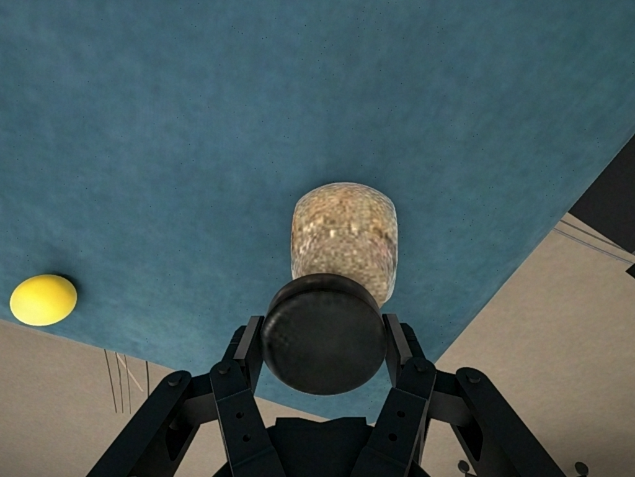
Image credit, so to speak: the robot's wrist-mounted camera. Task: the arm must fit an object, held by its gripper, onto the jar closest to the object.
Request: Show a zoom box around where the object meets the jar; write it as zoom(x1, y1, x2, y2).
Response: zoom(220, 210, 430, 420)
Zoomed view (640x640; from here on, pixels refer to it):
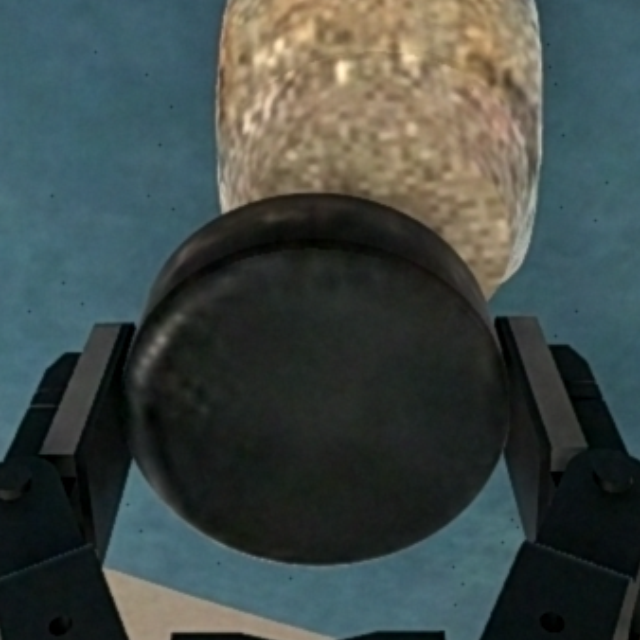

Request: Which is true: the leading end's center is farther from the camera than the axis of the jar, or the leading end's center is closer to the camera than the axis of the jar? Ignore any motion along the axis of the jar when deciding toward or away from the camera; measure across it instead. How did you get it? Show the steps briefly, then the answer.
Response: Leading end at [315, 351], jar at [374, 245]
Gap along the axis ≈ 22.2 mm
Pushed straight on, it lands at [323, 272]
Its miss has a component of 30.8 px farther from the camera
Scale that way ≈ 3.86 px/mm
Offset = 30.8 / 3.86 = 8.0 mm
Answer: Farther

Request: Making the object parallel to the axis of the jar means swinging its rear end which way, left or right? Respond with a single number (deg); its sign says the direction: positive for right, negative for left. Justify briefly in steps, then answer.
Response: Leading end at [315, 351]
10 mm back along its center line: [315, 385]
If it were straight, that would be at [311, 392]
The difference has a component of 2.9 px right
At about 5.69 px/mm, that's 2.9 / 5.69 = 0.5 mm
Its rear end leans asin(0.5 / 10) = 3° that way, so its leading end points left
Answer: -3

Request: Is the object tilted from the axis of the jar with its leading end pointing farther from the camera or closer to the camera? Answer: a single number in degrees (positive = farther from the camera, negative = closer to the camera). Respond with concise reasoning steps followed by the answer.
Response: If it were straight, the object would be seen about 45° from end-on
It's seen about 35° from end-on
Its rear end leans 45 - 35 = 10° closer to the camera, so its leading end points farther from the camera
Answer: 10

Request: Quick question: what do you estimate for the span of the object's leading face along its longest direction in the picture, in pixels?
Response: 354 px

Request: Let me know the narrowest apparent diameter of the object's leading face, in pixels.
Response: 299 px

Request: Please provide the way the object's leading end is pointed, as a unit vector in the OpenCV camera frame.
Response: [0.03, -0.33, 0.94]

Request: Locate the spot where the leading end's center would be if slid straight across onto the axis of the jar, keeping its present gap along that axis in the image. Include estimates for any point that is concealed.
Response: [373, 322]
